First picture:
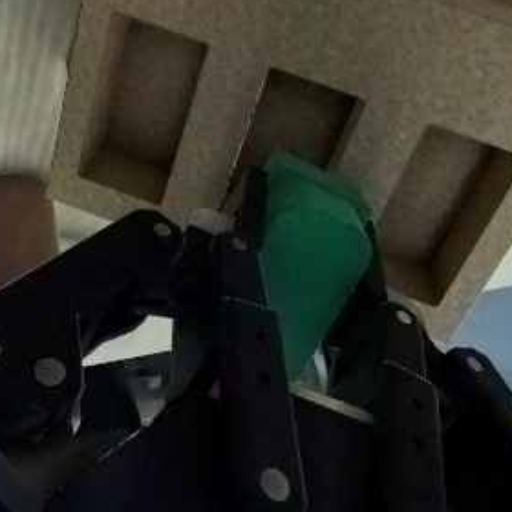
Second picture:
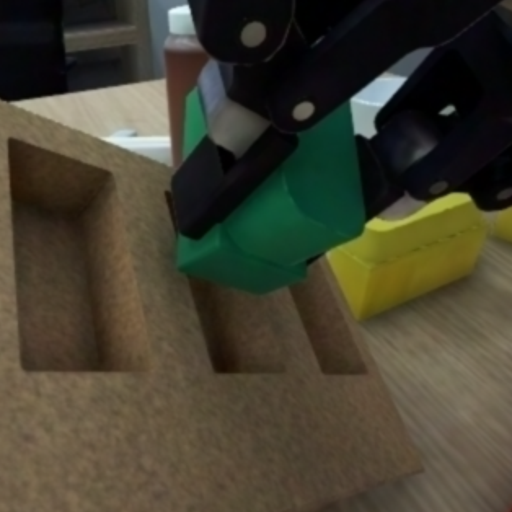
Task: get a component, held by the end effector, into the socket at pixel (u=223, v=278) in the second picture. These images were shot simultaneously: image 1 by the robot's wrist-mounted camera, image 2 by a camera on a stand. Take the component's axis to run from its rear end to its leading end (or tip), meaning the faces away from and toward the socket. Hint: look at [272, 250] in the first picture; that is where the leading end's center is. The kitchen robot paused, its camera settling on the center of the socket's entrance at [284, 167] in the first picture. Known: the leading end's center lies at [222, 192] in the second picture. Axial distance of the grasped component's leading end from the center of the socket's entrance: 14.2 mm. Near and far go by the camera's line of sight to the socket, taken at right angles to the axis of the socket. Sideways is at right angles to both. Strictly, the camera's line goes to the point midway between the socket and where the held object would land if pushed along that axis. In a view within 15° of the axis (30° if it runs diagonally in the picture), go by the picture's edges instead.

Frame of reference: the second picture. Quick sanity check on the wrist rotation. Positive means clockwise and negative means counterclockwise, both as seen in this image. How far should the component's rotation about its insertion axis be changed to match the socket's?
-9°
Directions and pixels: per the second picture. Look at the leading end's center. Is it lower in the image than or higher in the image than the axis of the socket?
Higher
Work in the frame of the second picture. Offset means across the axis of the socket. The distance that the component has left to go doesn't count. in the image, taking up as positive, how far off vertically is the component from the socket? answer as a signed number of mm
+21 mm
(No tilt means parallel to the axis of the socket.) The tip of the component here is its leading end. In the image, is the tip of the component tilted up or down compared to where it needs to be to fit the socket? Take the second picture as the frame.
up
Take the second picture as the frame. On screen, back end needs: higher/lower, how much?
Higher, 6°
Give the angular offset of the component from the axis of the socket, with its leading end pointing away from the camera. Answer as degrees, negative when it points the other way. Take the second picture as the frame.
14
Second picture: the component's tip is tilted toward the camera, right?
no
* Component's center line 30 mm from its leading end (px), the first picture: [279, 295]
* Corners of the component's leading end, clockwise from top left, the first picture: [275, 145], [362, 189], [269, 345], [185, 307]
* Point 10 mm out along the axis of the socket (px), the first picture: [280, 182]
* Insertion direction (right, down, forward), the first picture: [0.17, -0.41, 0.89]
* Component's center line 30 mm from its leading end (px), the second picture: [293, 142]
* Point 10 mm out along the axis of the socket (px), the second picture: [245, 262]
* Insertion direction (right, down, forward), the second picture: [-0.60, 0.50, 0.62]
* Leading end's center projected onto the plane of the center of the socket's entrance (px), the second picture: [194, 218]
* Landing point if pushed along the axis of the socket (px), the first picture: [277, 226]
